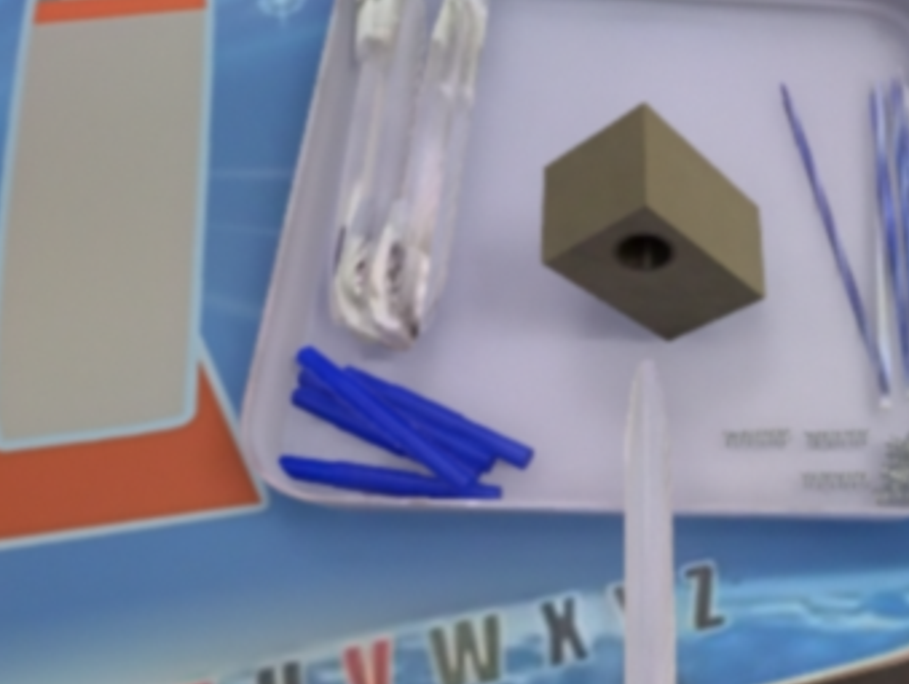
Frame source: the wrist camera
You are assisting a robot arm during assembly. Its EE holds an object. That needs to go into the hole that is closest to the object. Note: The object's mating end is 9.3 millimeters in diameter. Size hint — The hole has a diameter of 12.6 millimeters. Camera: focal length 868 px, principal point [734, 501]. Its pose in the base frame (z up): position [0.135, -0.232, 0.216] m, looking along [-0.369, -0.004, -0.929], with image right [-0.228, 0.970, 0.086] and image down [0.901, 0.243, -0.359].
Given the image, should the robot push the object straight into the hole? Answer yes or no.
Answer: No. Shift the object 1.5 mm to the far side. Then slide it straight in.

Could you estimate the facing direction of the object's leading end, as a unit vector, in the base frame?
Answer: [-0.96, -0.27, 0.01]

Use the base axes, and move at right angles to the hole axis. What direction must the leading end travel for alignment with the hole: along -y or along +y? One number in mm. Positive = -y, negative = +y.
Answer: +0.1

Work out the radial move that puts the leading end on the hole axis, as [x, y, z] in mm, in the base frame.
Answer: [0.0, -0.1, -1.5]

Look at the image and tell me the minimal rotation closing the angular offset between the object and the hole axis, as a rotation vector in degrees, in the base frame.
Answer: [0, -1, 0]

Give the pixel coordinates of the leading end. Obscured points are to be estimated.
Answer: [646, 363]

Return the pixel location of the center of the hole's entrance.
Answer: [644, 252]

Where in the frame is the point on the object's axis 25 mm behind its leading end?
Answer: [648, 467]

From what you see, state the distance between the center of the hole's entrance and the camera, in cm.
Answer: 21.6 cm

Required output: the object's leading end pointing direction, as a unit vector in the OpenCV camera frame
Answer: [-0.04, -0.94, 0.34]

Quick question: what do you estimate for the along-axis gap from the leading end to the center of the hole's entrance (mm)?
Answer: 31.0

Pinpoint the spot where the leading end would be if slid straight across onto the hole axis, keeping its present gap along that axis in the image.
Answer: [646, 366]

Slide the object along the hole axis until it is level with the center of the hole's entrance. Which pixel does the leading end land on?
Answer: [644, 248]
